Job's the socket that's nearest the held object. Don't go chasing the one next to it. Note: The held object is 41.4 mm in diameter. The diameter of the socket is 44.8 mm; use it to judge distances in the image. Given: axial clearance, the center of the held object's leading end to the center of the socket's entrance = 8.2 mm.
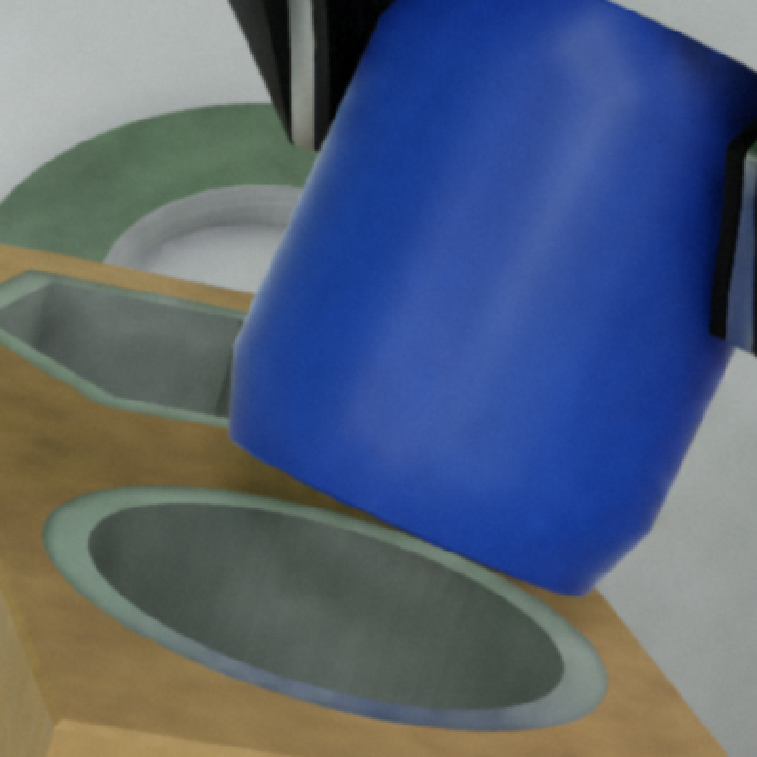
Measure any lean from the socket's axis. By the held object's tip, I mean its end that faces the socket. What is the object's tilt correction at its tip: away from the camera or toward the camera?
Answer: The tip needs 13° away from the camera.

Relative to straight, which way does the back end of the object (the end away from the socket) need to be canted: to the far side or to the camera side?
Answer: Camera side

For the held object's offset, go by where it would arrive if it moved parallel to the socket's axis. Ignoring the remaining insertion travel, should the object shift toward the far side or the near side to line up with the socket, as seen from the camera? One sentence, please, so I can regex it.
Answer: It should shift toward the near side.

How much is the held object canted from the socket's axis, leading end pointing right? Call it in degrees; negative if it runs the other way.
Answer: -8

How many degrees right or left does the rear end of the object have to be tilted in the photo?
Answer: 8° left.
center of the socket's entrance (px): (326, 601)
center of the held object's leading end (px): (405, 517)
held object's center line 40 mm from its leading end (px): (590, 111)
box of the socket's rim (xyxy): [88, 503, 562, 709]
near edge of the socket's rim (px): (300, 682)
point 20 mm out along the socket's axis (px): (387, 396)
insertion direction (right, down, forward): [-0.25, 0.90, 0.36]
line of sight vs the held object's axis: 86 degrees
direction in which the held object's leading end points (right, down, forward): [-0.41, 0.90, 0.14]
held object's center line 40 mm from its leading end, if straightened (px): (532, 96)
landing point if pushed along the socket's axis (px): (380, 598)
